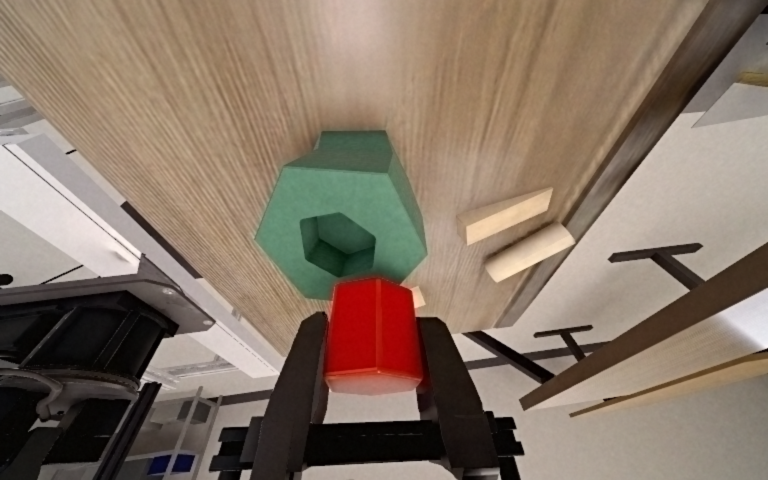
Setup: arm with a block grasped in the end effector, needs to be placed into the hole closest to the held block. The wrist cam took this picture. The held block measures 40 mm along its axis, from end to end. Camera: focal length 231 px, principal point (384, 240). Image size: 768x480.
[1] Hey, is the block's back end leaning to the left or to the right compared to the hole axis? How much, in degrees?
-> Right, 11°
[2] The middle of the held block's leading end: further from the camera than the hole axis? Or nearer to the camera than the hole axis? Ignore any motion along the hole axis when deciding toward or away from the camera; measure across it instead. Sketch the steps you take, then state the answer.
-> Leading end at (374, 297), hole at (338, 247)
Gap along the axis ≈ 12.8 mm
Pushed straight in, it lands at (377, 281)
Its miss has a component of 21.6 px further from the camera
Scale that way ≈ 1.44 px/mm
Offset = 21.6 / 1.44 = 15.0 mm
Final answer: Further
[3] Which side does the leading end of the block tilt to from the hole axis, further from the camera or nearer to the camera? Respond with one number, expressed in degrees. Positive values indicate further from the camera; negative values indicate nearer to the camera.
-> -14
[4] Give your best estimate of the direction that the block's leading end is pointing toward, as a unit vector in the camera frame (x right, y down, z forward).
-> [-0.03, -0.73, 0.69]
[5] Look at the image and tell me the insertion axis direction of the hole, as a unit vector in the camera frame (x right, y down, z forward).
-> [0.09, -0.51, 0.86]
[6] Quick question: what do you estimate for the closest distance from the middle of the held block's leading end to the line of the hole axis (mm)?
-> 29.5 mm
